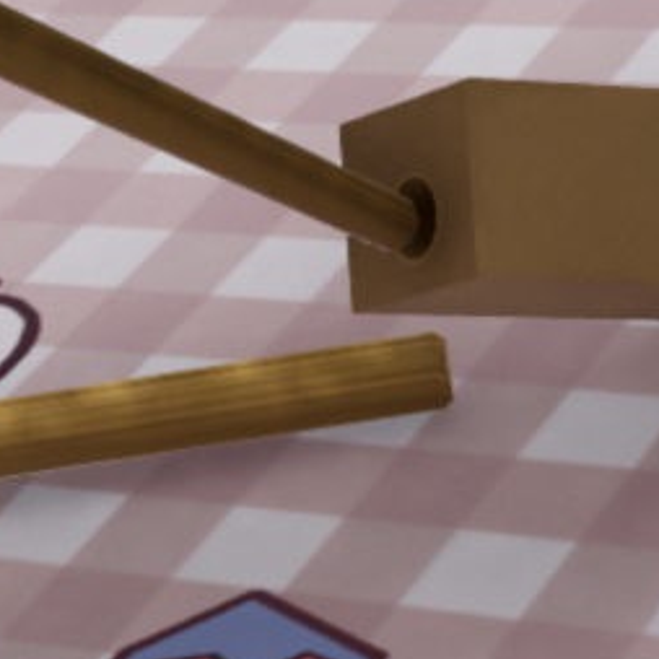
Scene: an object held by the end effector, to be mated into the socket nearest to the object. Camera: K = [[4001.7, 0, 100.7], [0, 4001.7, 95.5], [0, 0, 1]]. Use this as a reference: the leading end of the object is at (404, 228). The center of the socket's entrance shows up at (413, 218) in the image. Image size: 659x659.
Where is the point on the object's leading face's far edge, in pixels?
(387, 227)
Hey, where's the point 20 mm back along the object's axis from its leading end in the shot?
(236, 150)
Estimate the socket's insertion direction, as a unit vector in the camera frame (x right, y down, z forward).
[0.88, 0.04, 0.48]
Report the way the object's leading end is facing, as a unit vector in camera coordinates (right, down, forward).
[0.78, 0.36, 0.52]
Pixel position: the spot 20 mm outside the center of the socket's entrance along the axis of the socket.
(223, 211)
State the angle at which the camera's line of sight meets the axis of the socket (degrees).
57
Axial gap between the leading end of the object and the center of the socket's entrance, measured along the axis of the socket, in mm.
2.0 mm
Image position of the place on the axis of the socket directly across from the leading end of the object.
(395, 217)
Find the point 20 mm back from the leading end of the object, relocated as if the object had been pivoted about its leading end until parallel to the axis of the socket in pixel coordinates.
(213, 222)
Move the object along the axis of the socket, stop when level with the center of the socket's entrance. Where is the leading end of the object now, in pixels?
(422, 229)
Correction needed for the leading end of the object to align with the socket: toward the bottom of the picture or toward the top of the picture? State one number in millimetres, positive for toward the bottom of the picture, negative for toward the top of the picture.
-1.0
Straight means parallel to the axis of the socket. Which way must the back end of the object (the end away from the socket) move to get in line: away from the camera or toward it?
Away from the camera
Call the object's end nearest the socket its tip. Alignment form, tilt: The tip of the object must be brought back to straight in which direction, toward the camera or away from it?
The tip must be brought back 5° toward the camera.
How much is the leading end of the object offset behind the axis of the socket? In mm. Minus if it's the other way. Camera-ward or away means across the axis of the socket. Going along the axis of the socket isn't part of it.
-1.6
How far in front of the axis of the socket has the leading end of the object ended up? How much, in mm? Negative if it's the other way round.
1.6
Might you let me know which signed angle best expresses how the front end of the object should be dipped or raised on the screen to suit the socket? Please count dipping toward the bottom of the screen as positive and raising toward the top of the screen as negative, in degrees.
-18°
